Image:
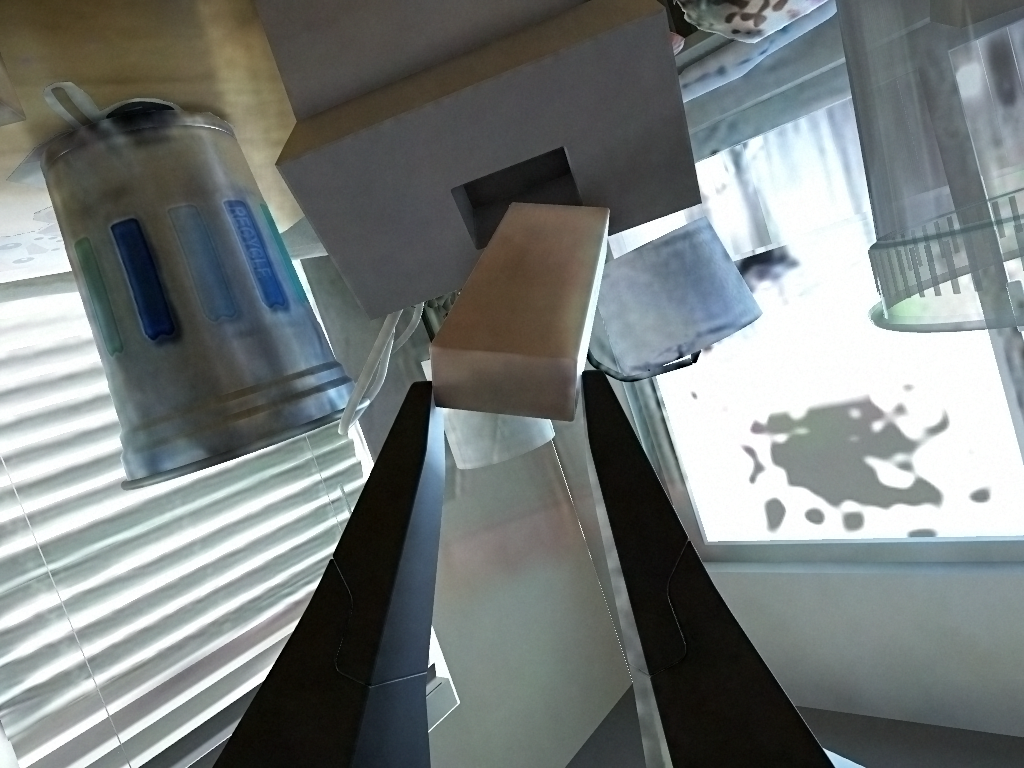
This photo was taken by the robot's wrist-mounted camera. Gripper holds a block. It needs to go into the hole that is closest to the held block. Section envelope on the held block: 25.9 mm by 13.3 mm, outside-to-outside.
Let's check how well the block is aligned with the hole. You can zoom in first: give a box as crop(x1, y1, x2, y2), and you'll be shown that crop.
crop(300, 90, 730, 520)
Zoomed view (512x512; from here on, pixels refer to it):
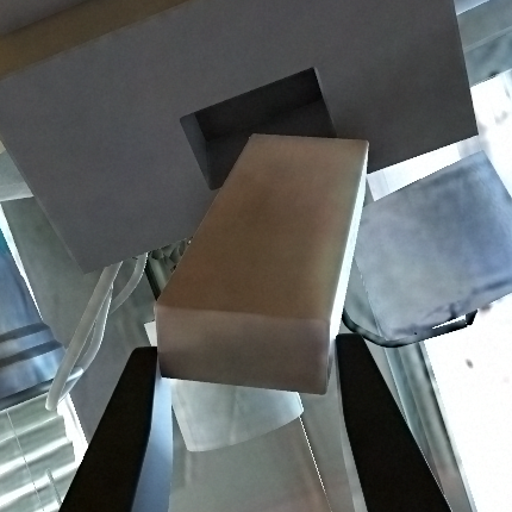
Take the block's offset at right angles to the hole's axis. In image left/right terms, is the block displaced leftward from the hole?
No
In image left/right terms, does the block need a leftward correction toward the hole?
Yes
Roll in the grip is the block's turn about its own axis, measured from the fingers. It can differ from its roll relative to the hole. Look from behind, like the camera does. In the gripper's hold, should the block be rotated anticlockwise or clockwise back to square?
It should be rotated anticlockwise by 5 degrees.
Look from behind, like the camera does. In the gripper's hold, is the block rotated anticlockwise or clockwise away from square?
It's rotated clockwise by 5 degrees.
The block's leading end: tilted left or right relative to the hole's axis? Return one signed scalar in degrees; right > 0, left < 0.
14
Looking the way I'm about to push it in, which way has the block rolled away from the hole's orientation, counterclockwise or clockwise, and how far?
Clockwise, 19°.
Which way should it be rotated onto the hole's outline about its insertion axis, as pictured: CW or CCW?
CCW
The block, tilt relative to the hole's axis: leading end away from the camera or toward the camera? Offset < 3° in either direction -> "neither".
away
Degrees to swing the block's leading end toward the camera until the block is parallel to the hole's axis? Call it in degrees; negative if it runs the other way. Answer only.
9
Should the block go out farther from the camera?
No
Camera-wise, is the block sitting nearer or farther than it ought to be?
farther
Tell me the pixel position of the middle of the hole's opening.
(260, 131)
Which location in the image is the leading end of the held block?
(308, 165)
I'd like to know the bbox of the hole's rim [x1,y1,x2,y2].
[178, 65, 340, 191]
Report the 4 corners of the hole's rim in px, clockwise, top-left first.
(178, 118), (316, 65), (340, 144), (210, 191)
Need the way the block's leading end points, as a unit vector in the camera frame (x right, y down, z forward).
[0.19, -0.55, 0.82]
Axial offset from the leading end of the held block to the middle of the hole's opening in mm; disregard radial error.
4 mm
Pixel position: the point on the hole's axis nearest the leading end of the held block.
(262, 139)
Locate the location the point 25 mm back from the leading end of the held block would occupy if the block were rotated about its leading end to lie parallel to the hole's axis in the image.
(325, 221)
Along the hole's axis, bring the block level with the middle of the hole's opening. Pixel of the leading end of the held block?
(306, 156)
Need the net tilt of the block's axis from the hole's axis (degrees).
16°
